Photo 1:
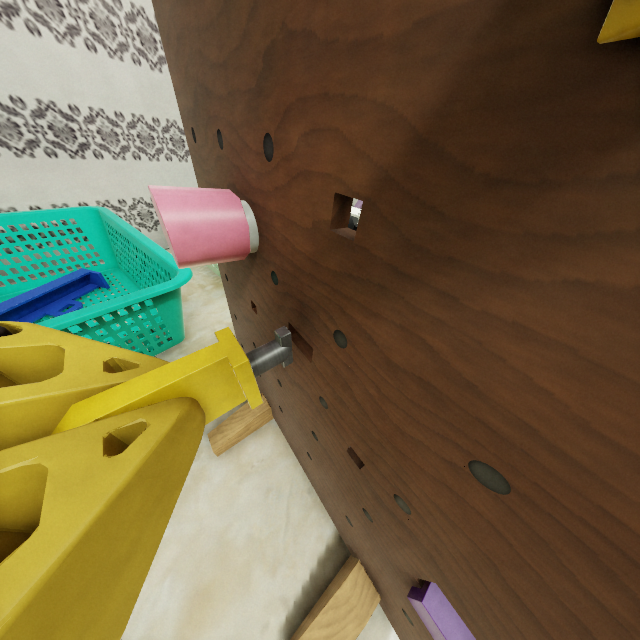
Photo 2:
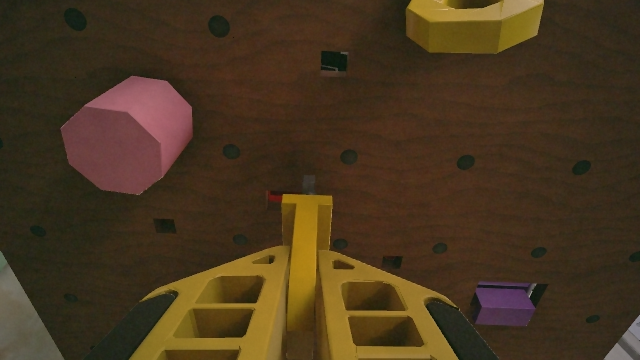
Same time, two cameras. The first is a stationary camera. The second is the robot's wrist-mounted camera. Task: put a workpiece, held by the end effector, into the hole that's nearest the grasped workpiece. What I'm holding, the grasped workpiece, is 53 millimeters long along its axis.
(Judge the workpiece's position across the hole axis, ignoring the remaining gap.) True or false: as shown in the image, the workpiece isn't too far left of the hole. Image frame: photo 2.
True
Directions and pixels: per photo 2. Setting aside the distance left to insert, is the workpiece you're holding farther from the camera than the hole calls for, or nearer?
Nearer
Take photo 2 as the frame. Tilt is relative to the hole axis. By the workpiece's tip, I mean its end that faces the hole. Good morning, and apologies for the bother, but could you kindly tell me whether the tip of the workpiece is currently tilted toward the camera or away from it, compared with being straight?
Toward
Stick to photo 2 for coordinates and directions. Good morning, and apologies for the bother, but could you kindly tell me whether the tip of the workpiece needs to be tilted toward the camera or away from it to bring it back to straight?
Away
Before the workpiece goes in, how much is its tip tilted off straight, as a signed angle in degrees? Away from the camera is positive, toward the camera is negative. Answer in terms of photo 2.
-4°
